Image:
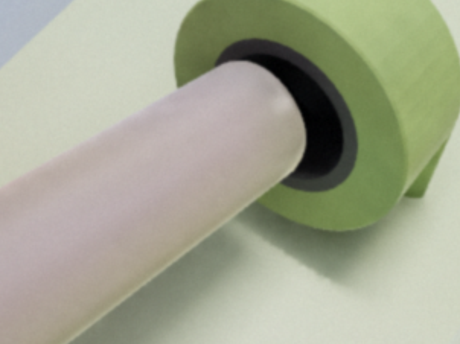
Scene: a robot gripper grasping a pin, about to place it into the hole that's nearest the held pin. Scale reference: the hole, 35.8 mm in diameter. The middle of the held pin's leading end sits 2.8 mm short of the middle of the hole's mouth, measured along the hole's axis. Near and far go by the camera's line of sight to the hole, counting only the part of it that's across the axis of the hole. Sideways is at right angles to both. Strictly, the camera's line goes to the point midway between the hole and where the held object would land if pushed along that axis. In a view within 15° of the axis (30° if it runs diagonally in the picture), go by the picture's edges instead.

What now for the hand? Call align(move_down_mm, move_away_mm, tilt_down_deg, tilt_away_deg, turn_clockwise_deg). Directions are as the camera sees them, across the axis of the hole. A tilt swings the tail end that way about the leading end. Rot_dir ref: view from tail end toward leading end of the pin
align(3.7, -1.0, 6, -2, 0)

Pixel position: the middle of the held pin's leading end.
[262, 115]

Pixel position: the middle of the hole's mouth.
[281, 119]

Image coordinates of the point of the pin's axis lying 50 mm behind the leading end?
[84, 231]

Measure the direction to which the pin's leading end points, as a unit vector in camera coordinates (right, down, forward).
[0.57, -0.41, 0.71]

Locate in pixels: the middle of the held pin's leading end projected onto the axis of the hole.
[274, 125]

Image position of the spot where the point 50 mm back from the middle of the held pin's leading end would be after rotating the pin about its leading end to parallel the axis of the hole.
[105, 251]

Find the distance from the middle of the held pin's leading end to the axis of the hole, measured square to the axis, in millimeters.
3.9 mm
